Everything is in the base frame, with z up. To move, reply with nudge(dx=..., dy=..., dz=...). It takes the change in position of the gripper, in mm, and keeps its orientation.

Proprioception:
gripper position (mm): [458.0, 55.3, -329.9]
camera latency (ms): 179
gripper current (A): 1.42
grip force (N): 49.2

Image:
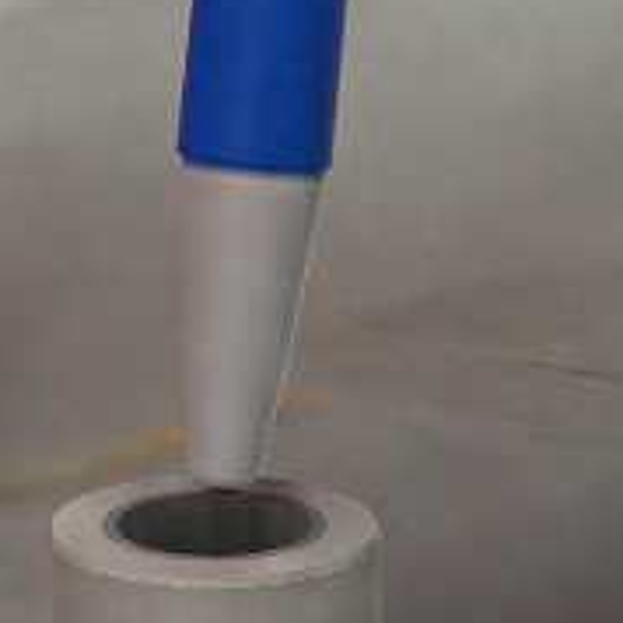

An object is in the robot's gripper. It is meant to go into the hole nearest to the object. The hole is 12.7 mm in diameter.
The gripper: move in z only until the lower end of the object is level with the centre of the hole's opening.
nudge(dx=0.0, dy=0.0, dz=-3.3)
